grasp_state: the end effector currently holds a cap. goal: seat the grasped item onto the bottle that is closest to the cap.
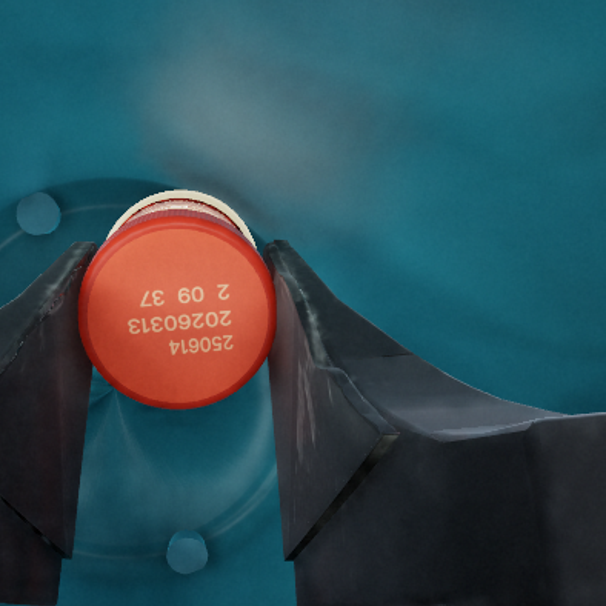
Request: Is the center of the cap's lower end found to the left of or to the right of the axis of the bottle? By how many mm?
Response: 0.1 mm left

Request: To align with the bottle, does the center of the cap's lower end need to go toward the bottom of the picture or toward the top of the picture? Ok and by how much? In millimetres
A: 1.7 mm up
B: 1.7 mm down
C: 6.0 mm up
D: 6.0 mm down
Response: C

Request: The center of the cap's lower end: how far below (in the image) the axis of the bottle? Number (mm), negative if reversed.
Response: 6.0

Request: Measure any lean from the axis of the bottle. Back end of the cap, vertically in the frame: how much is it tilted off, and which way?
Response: 12°, down

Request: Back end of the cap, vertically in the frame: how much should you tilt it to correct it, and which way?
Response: 12°, up

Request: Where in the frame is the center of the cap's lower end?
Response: [177, 303]

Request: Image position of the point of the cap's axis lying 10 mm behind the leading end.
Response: [177, 316]

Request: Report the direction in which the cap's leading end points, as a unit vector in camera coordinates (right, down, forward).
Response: [-0.02, -0.17, 0.99]

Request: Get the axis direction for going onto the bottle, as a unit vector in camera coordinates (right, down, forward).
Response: [-0.01, 0.04, 1.00]

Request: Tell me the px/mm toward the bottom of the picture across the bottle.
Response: 4.0

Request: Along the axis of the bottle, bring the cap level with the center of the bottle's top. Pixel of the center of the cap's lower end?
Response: [178, 298]
